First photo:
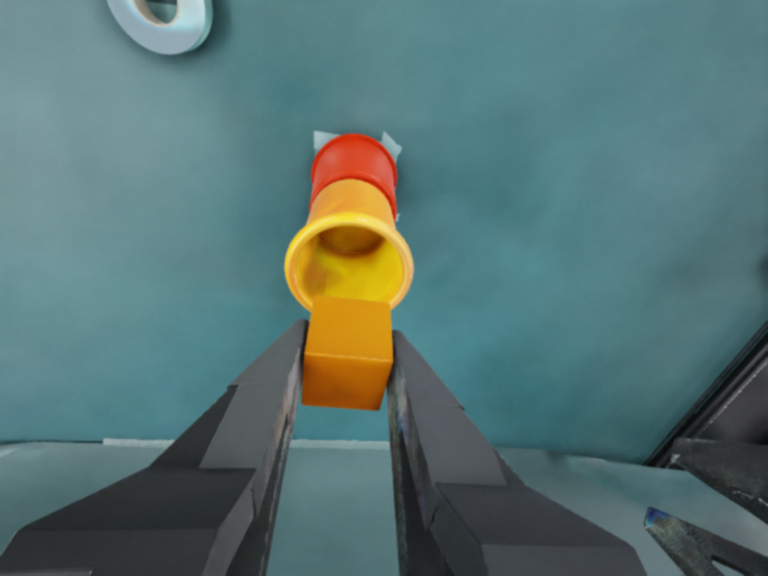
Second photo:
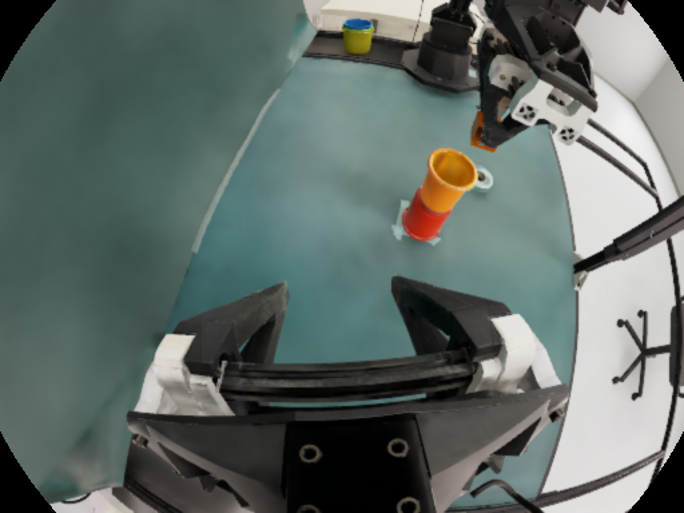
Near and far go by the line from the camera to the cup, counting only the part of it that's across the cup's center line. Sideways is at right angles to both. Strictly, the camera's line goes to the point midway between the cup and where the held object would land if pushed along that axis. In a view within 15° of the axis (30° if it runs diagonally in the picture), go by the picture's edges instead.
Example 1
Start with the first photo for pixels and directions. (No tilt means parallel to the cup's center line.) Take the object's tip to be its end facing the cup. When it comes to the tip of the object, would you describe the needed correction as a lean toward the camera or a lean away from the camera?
Away
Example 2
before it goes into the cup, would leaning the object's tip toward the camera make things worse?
yes
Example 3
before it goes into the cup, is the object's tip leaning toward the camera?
yes
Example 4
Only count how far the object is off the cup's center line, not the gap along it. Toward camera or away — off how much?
12.6 mm toward the camera.
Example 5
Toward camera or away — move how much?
12.6 mm away from the camera.
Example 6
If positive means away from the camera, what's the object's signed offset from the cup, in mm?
-12.6 mm
